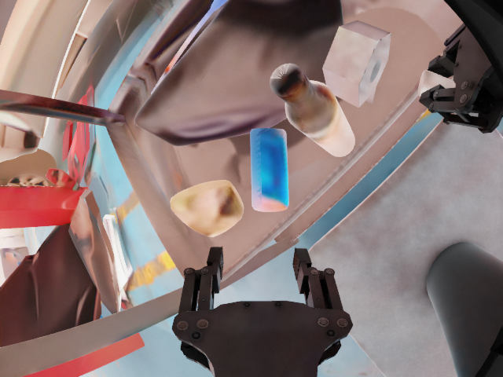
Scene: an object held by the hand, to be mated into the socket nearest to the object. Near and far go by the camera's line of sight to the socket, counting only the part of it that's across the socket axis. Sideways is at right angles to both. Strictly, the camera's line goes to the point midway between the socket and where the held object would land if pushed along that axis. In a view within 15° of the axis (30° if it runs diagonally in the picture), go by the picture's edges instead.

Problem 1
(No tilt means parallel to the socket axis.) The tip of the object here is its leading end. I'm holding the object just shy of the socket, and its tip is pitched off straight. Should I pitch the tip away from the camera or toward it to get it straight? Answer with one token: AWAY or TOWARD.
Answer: AWAY
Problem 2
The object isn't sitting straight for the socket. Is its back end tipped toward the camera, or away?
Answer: Away
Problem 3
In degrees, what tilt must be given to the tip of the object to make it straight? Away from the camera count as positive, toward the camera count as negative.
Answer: +11°
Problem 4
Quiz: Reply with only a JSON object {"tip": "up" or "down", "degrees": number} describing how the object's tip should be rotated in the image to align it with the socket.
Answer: {"tip": "up", "degrees": 10}
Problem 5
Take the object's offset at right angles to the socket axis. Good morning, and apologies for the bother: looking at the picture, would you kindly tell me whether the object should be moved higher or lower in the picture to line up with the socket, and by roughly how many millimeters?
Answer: Lower, by 9.6 mm
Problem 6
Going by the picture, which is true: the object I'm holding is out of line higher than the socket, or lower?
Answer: higher
